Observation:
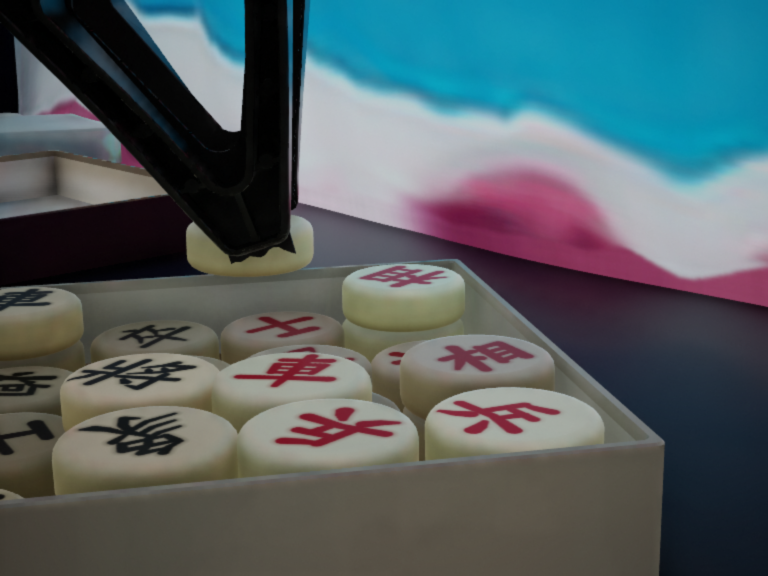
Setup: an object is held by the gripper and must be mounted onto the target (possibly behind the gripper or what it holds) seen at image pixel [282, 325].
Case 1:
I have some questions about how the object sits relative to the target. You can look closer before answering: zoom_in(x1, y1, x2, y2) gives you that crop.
zoom_in(100, 130, 440, 470)
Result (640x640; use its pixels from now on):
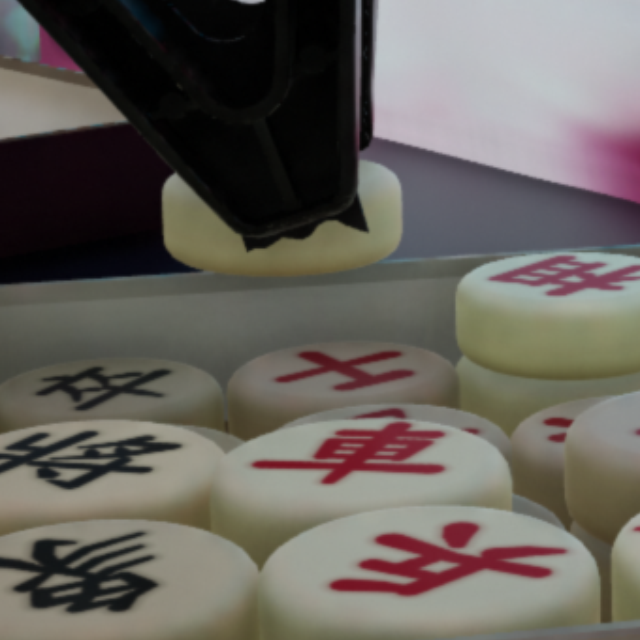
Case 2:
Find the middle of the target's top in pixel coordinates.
(343, 368)
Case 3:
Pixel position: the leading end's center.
(283, 252)
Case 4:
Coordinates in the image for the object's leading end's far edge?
(284, 227)
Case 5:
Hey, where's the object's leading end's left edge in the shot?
(165, 255)
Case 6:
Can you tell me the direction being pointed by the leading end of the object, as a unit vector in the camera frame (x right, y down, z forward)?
[0.00, 0.97, 0.25]
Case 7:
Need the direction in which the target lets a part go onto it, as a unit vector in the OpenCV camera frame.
[0.02, 0.97, 0.25]
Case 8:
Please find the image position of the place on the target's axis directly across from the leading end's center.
(338, 252)
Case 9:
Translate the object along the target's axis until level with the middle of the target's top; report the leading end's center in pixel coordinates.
(289, 368)
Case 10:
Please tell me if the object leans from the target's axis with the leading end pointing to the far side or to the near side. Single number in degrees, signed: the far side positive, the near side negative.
0
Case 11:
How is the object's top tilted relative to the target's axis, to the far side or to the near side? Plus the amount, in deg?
0°
